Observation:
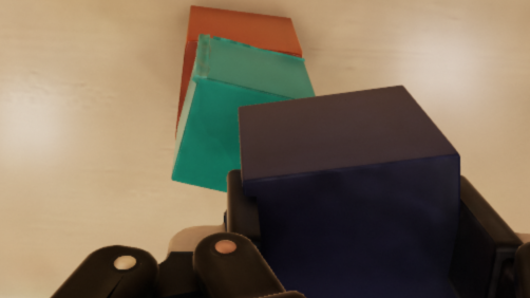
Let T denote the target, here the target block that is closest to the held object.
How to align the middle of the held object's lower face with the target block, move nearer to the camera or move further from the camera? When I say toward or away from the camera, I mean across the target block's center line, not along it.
Further
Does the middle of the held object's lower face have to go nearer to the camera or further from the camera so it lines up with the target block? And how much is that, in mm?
Further, 3.6 mm
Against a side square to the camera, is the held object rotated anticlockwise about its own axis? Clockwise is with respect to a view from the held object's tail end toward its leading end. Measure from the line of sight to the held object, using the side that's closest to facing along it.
No
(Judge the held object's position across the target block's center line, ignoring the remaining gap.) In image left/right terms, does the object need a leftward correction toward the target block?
Yes
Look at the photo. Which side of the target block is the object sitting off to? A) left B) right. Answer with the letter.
B
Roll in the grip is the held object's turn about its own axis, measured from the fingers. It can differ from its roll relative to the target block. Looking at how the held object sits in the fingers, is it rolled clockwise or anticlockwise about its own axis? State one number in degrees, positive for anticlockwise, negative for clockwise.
9
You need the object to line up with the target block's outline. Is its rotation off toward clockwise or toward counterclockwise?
It's off toward counterclockwise.
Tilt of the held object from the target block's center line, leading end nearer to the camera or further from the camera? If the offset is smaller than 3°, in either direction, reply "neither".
Further
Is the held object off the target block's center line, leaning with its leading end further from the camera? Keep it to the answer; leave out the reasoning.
Yes
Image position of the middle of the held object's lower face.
x=325, y=168
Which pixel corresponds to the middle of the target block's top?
x=240, y=143
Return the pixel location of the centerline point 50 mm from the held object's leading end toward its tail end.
x=355, y=259
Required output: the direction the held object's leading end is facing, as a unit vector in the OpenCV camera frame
[0.02, -0.40, 0.92]
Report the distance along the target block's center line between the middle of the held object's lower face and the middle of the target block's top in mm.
32.6 mm
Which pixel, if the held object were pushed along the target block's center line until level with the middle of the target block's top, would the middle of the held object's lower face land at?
x=312, y=122
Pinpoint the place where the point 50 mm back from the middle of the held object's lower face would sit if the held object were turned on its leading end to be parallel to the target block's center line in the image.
x=356, y=272
